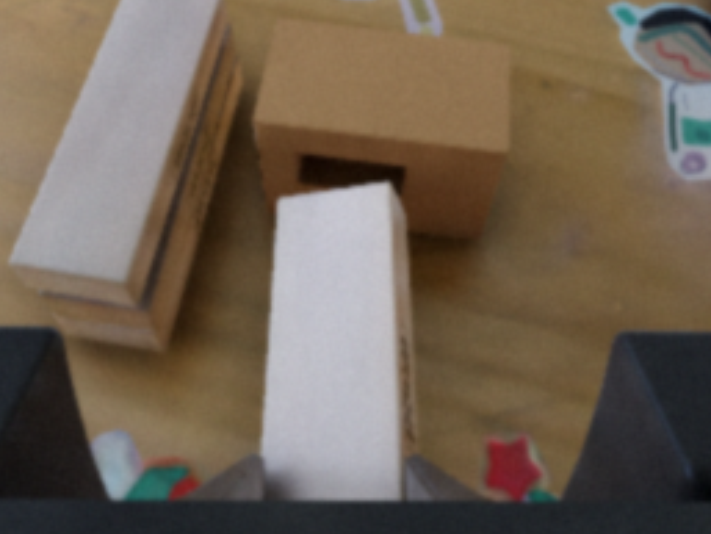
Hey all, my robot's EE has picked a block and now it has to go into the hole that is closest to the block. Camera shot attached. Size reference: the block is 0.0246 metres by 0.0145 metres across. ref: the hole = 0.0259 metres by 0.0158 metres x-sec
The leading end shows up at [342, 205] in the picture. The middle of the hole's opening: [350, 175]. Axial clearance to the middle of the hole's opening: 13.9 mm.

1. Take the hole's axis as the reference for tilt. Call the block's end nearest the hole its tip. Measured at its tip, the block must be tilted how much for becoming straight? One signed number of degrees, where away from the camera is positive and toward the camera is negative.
-6°

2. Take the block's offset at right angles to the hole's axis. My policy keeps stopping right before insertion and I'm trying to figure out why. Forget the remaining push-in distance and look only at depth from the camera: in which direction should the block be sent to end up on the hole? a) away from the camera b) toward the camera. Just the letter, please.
a

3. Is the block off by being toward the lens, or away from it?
Toward the lens, 14.1 mm.

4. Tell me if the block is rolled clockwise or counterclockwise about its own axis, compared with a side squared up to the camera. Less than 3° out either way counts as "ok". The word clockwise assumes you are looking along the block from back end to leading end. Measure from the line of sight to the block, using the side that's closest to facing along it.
counterclockwise

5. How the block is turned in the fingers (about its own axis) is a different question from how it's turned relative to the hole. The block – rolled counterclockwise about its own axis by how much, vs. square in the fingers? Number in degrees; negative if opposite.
17

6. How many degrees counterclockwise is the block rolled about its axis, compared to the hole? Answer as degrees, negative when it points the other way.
17
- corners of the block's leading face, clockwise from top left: [277, 196], [390, 179], [406, 214], [298, 229]
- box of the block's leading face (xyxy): [277, 179, 406, 229]
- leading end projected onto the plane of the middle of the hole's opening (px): [351, 146]
